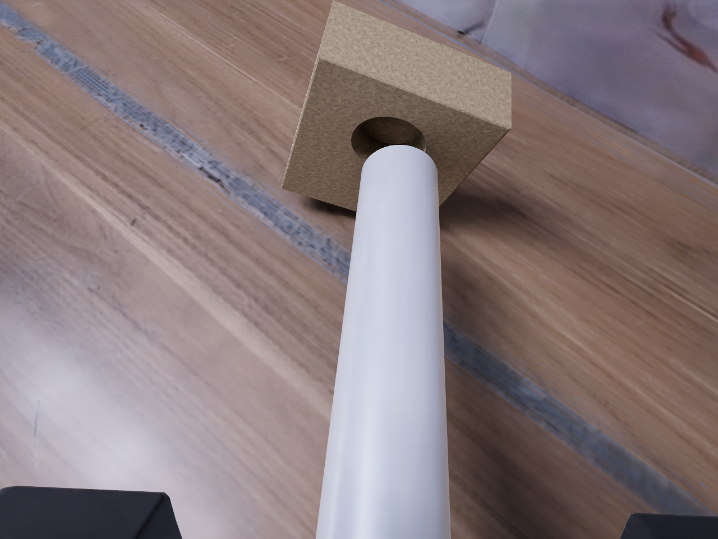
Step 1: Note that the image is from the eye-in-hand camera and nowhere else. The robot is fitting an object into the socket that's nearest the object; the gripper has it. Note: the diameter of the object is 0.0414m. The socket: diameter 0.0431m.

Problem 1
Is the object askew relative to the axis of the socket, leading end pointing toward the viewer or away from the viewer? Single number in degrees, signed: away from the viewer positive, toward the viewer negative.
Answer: +12
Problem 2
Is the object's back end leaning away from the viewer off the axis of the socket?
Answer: no
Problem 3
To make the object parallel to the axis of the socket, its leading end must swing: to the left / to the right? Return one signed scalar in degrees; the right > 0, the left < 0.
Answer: +3
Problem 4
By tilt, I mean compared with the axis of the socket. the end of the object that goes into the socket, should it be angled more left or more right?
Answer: right
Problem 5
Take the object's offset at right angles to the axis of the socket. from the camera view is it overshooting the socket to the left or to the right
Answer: to the right
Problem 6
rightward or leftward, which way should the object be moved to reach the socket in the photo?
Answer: leftward
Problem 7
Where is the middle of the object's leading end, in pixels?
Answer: (399, 174)
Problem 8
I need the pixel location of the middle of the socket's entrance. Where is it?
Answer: (388, 145)
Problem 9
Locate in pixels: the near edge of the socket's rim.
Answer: (391, 117)
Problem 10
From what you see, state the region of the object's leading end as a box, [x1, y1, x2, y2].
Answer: [362, 143, 436, 202]
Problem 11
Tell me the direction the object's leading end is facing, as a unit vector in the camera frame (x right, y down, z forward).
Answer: [0.08, -0.78, 0.62]
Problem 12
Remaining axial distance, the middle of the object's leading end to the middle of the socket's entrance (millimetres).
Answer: 21.1 mm
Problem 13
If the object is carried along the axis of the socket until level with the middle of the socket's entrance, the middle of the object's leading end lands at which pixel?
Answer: (403, 145)
